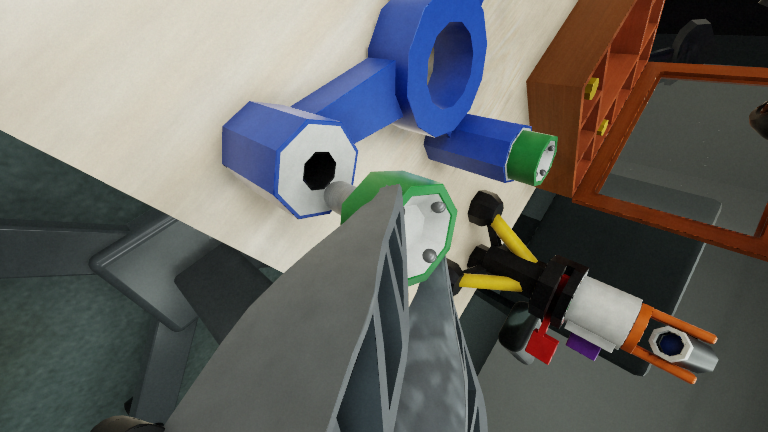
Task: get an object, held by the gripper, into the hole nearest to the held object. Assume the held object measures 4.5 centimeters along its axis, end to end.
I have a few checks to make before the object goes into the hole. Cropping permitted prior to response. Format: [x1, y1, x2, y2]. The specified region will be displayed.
[270, 130, 390, 250]
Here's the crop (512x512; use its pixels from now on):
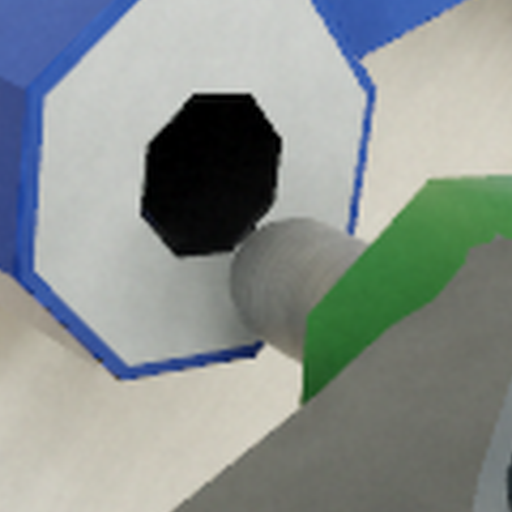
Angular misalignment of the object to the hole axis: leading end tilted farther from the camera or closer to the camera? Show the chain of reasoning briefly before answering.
If it were straight, the object would be seen about 45° from end-on
It's seen about 35° from end-on
Its rear end leans 45 - 35 = 10° closer to the camera, so its leading end points farther from the camera
Answer: Farther
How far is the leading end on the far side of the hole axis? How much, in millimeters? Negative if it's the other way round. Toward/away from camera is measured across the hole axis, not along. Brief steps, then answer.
Leading end at (276, 273), hole at (213, 176)
Gap along the axis ≈ 4.8 mm
Pushed straight in, it lands at (242, 256)
Its miss has a component of 60.1 px farther from the camera
Scale that way ≈ 8.73 px/mm
Offset = 60.1 / 8.73 = 6.9 mm
Answer: 6.9
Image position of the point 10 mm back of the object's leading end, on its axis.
(338, 305)
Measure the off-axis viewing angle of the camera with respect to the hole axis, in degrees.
41
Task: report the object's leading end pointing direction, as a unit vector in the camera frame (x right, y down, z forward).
[-0.62, -0.32, 0.71]
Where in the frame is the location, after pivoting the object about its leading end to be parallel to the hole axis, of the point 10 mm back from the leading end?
(352, 311)
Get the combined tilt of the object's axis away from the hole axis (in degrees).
10
